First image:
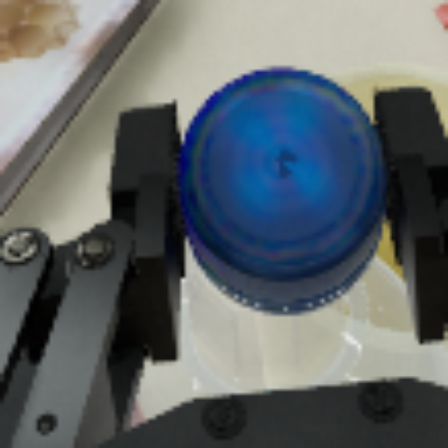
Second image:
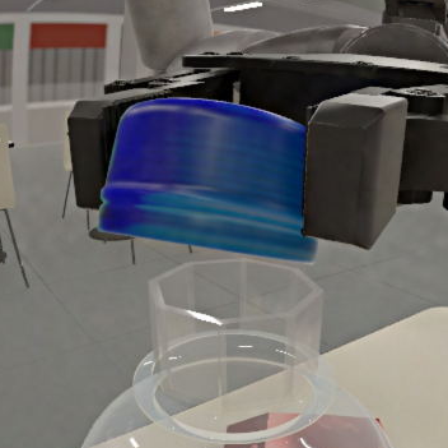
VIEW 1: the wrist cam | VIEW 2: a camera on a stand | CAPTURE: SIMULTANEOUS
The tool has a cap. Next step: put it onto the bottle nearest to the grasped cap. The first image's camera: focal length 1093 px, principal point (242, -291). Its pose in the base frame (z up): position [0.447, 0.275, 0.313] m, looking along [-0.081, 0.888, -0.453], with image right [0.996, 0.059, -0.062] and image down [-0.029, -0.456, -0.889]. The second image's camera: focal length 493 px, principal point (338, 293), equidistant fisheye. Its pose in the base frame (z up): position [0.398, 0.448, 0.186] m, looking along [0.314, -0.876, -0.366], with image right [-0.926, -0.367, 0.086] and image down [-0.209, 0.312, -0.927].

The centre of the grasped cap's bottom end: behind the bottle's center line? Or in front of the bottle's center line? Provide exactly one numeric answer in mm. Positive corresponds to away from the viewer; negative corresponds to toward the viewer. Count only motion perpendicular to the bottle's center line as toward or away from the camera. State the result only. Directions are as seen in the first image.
2.3
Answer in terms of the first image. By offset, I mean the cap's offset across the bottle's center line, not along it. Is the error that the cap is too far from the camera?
Yes
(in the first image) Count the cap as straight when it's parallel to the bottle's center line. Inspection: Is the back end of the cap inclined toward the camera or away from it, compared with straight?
The back end is inclined 19° toward the camera.
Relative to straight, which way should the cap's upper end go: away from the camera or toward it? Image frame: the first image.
Its upper end should go away from the camera.
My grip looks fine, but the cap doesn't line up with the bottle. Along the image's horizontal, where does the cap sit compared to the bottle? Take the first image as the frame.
To the right of it.
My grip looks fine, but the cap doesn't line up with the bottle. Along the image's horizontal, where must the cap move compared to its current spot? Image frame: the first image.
To the left of it.
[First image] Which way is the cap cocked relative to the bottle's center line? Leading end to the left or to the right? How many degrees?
0°
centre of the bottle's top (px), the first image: (263, 245)
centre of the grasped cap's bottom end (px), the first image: (283, 206)
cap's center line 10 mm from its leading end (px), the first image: (282, 181)
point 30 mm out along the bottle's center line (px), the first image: (252, 106)
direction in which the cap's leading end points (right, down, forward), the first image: [0.04, 0.70, 0.72]
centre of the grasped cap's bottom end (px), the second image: (205, 247)
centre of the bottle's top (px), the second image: (233, 285)
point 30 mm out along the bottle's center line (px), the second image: (242, 73)
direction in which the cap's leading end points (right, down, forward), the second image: [-0.16, 0.99, 0.05]
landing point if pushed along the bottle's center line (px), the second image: (205, 286)
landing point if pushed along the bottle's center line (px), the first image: (284, 231)
